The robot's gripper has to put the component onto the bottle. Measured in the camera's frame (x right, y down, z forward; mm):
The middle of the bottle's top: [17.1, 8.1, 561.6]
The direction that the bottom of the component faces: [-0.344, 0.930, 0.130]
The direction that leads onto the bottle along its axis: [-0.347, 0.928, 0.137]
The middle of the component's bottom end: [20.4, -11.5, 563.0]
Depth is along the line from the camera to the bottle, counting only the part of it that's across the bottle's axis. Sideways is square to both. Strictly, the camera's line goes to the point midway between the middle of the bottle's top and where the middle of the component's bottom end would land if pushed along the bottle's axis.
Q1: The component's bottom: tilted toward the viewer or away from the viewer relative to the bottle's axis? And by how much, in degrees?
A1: Toward, 0.4°

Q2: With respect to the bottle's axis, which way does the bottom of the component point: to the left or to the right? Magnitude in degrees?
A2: Right, 0.2°

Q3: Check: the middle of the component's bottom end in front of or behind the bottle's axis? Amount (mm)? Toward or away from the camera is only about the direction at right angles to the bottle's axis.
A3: Behind, 3.9 mm

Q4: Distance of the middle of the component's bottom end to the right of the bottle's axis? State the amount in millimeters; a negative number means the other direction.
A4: -3.9
